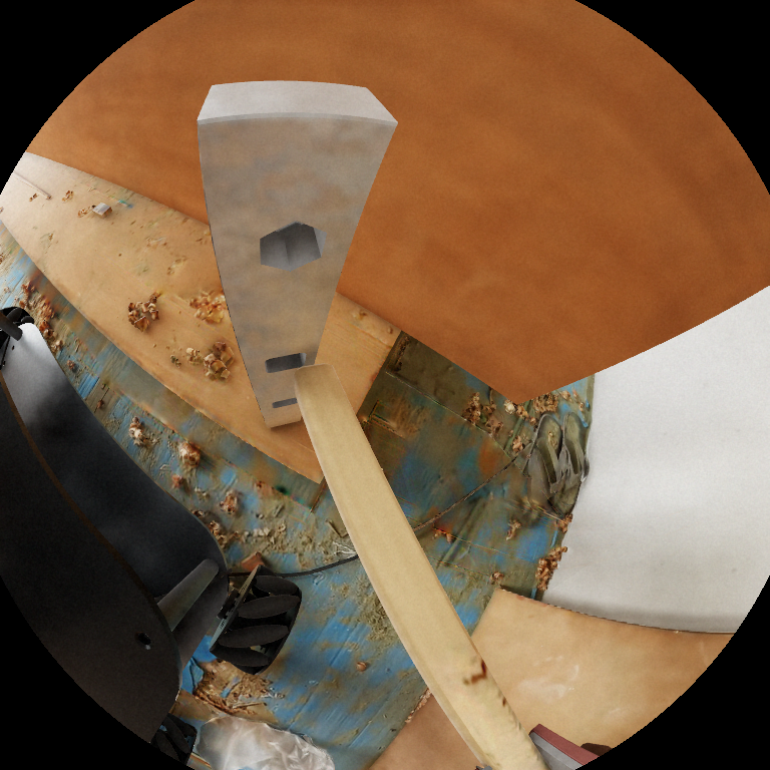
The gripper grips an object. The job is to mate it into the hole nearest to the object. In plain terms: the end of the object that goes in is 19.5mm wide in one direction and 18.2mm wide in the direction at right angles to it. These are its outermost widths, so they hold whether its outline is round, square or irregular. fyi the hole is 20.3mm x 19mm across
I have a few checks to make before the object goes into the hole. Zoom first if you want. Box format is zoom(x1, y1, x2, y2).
zoom(240, 320, 430, 510)
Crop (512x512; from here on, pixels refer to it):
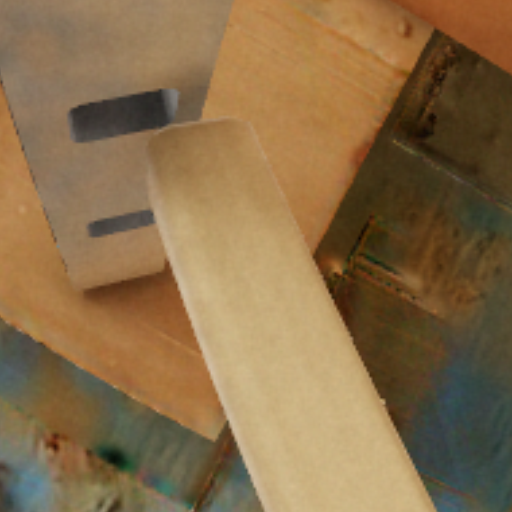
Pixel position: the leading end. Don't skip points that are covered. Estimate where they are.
[195, 152]
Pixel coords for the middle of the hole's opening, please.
[123, 116]
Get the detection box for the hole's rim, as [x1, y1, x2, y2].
[65, 85, 181, 145]
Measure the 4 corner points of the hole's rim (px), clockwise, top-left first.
[65, 107], [181, 85], [173, 125], [71, 145]
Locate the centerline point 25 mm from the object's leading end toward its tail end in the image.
[237, 257]
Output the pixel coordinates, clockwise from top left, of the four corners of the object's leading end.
[146, 125], [245, 109], [239, 175], [148, 192]
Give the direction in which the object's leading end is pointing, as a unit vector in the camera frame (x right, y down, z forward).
[-0.42, -0.69, 0.58]
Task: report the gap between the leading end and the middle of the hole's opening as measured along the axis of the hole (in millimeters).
9.2 mm
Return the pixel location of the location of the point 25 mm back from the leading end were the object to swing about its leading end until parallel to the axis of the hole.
[230, 285]
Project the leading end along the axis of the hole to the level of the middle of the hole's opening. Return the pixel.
[184, 105]
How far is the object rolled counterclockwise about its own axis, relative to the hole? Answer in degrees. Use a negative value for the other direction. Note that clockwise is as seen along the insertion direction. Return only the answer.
-3
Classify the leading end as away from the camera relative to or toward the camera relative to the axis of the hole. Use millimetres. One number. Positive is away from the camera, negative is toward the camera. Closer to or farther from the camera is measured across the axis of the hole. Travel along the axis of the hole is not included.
+1.7
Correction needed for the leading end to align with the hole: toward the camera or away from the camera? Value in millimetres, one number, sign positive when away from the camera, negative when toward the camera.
-1.7
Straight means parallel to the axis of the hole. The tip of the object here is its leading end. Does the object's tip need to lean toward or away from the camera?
It needs to lean toward the camera.
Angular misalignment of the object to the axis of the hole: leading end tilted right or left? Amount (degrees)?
left, 4°
